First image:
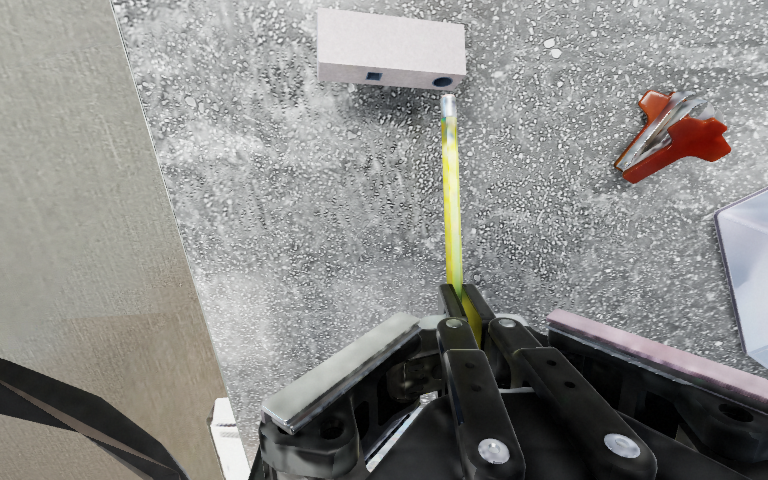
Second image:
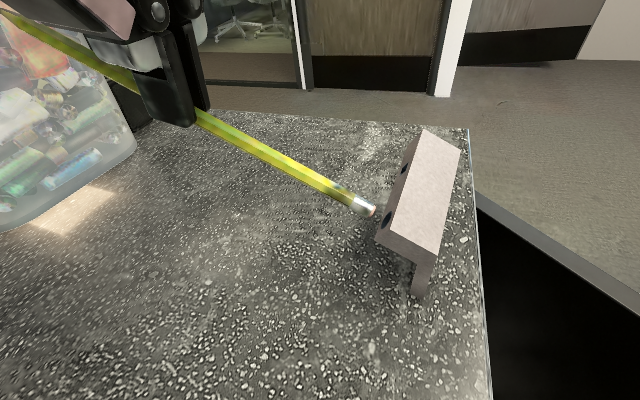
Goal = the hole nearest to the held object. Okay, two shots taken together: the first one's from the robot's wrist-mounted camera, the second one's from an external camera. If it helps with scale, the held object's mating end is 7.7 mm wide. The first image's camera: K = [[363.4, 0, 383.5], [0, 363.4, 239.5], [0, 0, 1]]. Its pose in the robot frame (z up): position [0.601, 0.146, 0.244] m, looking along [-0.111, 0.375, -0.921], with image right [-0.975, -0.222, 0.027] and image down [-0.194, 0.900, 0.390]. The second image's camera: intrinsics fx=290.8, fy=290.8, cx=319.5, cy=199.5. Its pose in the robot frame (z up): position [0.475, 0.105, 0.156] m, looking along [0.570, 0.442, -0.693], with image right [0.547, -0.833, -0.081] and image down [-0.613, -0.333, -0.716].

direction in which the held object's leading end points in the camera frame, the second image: [0.88, 0.48, 0.04]
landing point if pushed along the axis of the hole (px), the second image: x=388, y=220
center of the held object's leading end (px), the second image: x=373, y=211
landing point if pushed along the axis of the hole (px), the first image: x=446, y=79
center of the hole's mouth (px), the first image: x=442, y=82
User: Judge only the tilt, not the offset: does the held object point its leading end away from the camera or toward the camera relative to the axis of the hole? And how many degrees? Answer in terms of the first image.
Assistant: toward, 1°
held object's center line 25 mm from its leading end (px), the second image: x=326, y=186
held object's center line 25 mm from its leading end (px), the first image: x=449, y=146
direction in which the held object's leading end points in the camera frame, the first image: [-0.02, -1.00, 0.05]
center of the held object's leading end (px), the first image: x=447, y=96
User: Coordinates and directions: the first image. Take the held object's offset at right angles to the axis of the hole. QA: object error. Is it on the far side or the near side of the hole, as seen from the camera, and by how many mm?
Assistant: Near side, 2.0 mm
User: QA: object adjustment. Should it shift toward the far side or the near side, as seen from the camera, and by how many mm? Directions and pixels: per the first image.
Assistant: Far side, 2.0 mm
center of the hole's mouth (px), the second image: x=386, y=220
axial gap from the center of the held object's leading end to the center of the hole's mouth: 8.4 mm
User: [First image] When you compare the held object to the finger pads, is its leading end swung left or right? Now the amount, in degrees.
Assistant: 0°
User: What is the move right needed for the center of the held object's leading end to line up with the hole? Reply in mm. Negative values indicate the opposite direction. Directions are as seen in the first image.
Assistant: -2.1
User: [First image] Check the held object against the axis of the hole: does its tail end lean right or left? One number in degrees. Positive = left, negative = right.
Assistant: 0
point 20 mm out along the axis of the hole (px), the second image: x=350, y=200
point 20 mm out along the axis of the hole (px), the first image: x=443, y=121
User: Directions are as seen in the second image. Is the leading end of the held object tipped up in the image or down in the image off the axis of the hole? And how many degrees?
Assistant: 0°
